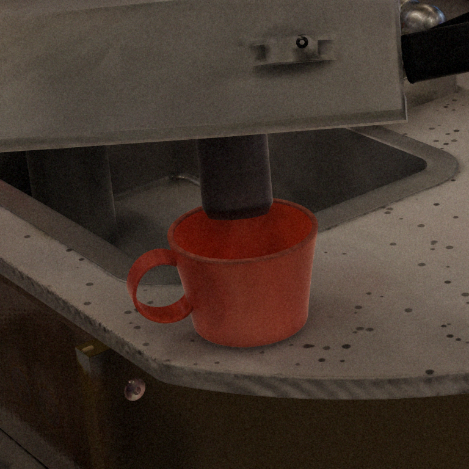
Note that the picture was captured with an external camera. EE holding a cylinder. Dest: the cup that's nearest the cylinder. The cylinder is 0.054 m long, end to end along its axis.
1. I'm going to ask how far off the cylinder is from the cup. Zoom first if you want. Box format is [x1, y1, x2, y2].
[120, 60, 350, 290]
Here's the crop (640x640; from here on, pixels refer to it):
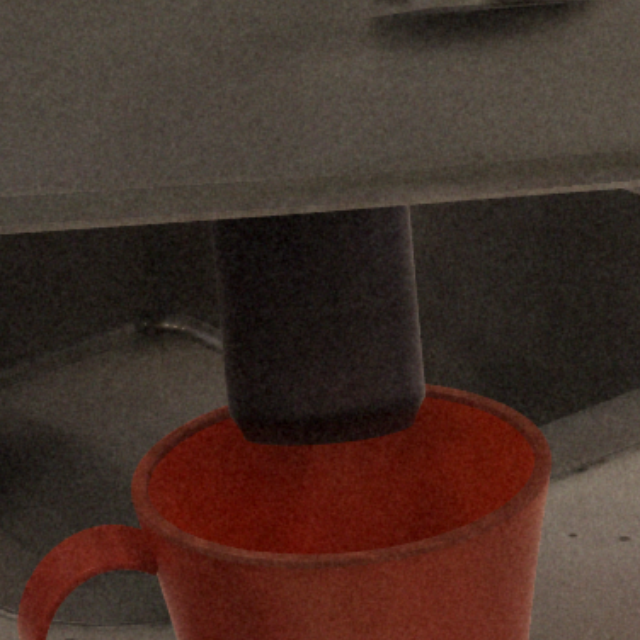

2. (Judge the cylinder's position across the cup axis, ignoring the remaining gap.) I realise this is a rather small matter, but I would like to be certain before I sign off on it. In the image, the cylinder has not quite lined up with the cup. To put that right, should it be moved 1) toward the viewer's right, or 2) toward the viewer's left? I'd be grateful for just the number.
1

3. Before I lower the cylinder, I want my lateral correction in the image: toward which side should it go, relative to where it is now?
The right.

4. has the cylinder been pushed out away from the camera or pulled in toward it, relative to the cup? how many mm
pushed out away from the camera, 4 mm

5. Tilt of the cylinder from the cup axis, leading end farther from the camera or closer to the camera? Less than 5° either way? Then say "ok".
Closer

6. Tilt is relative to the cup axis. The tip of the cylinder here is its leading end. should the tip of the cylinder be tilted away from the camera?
yes

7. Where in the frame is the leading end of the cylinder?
[329, 430]

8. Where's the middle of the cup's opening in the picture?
[340, 466]

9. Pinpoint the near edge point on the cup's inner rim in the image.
[348, 551]

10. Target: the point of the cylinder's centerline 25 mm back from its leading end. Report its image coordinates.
[313, 252]

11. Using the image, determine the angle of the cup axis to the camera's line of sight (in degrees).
65°

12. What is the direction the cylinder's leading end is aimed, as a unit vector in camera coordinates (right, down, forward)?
[0.09, 0.98, 0.17]

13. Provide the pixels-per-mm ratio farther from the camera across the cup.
3.0

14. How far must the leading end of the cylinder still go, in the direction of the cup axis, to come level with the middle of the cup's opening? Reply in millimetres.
4 mm

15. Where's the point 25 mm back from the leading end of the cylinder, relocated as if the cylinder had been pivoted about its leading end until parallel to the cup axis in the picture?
[314, 264]

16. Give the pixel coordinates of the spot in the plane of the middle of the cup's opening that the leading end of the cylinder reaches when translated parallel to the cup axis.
[331, 454]

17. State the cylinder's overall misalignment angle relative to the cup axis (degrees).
15°
